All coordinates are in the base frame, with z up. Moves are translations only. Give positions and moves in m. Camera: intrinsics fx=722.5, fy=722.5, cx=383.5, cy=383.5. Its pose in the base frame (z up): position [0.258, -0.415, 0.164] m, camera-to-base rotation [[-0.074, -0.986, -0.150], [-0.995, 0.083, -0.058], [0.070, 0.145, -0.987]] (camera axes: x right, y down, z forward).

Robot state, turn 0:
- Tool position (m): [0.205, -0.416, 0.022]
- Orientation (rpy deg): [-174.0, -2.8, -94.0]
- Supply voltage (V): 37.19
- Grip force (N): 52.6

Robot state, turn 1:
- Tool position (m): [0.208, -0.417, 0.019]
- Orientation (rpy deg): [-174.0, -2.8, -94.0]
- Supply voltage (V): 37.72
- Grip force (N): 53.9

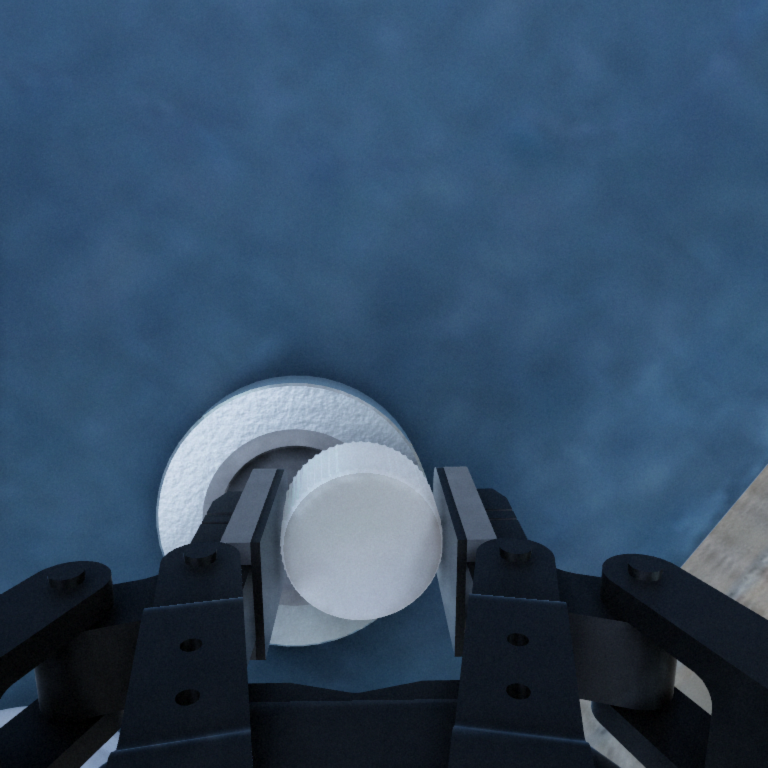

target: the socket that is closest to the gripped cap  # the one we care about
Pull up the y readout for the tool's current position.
-0.417 m
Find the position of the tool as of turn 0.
[0.205, -0.416, 0.022]
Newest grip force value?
53.9 N
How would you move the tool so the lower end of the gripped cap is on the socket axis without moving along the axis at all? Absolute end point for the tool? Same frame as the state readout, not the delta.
[0.202, -0.402, 0.019]
